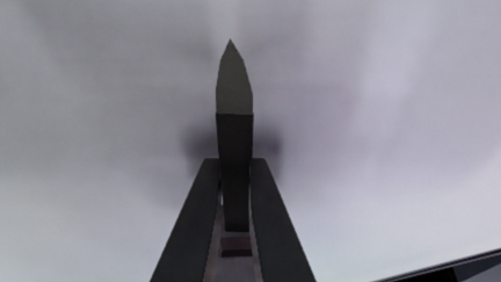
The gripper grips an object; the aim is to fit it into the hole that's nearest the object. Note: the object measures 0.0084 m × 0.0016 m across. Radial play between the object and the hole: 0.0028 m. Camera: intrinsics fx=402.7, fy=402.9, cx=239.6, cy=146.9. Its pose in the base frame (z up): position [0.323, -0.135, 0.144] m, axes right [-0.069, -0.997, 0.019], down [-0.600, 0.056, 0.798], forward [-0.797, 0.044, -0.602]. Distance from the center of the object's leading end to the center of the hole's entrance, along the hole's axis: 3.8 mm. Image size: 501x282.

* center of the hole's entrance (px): [238, 246]
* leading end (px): [237, 230]
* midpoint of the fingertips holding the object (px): [231, 165]
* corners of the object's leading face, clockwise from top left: [225, 227], [249, 228], [249, 232], [224, 231]
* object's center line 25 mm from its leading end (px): [236, 193]
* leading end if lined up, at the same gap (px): [237, 242]
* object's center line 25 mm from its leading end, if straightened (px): [230, 192]
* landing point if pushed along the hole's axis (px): [238, 234]
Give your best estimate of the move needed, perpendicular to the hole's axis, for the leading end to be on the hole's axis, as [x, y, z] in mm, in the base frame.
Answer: [0.0, 0.1, 4.3]
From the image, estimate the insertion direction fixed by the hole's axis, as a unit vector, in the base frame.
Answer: [-1.00, 0.00, 0.00]
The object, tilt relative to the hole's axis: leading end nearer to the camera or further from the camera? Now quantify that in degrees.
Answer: further, 1.3 degrees
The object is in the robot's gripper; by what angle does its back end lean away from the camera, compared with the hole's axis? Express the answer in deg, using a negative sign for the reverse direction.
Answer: -1.3
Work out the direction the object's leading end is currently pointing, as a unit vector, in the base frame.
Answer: [-1.00, 0.07, -0.01]
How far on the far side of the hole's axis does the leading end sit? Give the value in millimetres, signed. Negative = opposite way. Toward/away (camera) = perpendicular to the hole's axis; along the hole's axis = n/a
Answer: 4.3
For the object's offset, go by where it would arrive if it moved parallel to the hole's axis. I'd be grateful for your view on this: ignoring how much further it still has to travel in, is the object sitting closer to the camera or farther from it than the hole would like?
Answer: farther
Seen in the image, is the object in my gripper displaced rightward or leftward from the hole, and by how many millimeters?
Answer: Rightward, 0.7 mm
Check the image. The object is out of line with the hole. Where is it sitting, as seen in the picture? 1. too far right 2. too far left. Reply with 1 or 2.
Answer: 1
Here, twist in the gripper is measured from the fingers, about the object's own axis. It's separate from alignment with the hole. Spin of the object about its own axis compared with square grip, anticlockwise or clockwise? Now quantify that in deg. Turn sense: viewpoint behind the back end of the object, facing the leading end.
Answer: clockwise, 2.2 degrees
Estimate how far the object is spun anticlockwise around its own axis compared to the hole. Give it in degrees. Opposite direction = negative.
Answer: -2.8
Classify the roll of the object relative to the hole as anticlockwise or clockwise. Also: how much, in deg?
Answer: clockwise, 2.8 degrees
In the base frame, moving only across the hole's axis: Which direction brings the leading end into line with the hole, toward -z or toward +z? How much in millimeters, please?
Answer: +z, 4.3 mm
